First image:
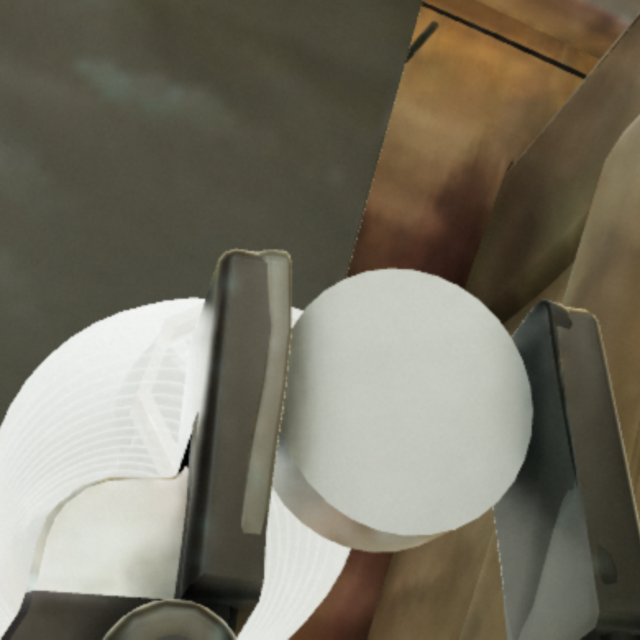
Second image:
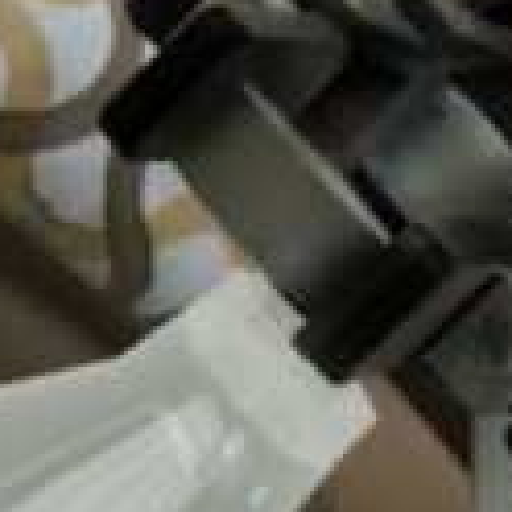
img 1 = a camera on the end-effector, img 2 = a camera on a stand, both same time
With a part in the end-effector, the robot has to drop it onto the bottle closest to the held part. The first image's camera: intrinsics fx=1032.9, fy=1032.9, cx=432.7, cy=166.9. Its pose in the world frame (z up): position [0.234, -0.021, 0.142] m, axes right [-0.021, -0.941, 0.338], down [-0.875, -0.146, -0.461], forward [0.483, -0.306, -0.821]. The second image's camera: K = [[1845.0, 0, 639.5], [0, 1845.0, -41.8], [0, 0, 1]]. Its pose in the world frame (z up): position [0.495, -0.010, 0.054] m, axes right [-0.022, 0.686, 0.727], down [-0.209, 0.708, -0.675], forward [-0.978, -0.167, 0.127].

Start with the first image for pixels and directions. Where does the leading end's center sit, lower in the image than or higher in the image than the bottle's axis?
lower

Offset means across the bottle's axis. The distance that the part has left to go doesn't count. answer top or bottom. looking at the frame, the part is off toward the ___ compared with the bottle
bottom

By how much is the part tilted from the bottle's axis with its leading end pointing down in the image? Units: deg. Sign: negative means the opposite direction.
-1
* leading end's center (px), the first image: (377, 421)
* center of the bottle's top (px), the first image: (245, 385)
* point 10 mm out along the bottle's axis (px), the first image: (262, 360)
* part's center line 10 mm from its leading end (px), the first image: (403, 398)
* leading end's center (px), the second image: (247, 233)
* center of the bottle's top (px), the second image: (307, 343)
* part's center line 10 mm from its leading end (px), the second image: (308, 177)
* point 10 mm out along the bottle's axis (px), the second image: (370, 284)
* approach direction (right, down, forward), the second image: [-0.73, 0.67, -0.13]
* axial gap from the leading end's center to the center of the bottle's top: 3 mm
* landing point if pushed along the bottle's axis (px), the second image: (230, 248)
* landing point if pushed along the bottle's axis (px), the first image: (371, 427)

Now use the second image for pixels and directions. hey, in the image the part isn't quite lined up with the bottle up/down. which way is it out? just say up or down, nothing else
up

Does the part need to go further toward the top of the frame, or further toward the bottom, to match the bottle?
Further toward the bottom
